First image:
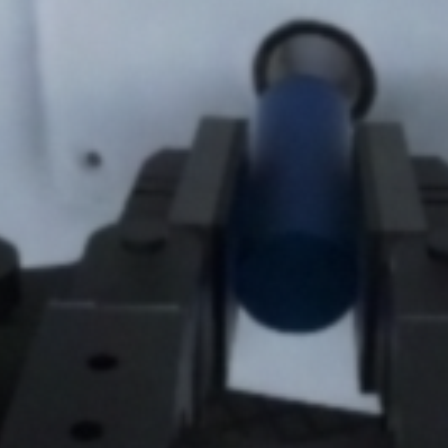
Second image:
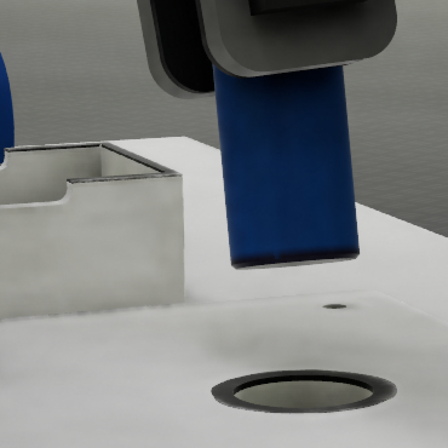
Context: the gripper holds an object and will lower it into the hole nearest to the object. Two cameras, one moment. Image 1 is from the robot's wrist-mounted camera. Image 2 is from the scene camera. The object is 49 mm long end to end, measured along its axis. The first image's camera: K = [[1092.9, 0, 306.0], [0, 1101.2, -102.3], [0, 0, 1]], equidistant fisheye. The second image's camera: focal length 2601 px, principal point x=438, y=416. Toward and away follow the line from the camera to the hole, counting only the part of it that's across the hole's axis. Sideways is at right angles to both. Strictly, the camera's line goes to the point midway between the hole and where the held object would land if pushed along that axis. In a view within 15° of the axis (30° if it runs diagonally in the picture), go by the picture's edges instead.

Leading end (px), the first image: x=302, y=116
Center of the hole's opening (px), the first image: x=312, y=79
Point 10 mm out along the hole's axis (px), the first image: x=298, y=102
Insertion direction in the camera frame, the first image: [0.25, -0.23, 0.94]
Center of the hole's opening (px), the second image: x=303, y=391
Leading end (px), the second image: x=295, y=264
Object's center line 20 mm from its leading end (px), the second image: x=280, y=98
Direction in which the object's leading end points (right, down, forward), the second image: [0.09, 1.00, 0.03]
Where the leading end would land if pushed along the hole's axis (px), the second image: x=297, y=387
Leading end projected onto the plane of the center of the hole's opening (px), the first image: x=324, y=81

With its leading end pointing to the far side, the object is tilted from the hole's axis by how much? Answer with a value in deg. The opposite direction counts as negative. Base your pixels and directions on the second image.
-13

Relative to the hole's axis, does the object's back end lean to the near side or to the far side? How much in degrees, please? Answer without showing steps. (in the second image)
Far side, 13°

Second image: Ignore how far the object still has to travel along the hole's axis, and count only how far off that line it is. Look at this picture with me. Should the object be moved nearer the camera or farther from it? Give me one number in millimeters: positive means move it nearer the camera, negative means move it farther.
+2 mm

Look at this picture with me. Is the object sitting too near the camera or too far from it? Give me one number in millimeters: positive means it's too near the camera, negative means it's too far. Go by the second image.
-2 mm

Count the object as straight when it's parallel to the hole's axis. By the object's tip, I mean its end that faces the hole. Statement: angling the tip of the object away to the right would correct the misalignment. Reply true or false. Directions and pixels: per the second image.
false

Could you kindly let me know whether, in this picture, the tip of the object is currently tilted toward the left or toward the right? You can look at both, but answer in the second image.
The tip is tilted toward the right.

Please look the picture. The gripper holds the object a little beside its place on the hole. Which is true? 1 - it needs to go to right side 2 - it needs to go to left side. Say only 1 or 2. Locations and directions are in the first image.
2

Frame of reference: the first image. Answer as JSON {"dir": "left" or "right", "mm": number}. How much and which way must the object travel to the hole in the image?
{"dir": "left", "mm": 2}
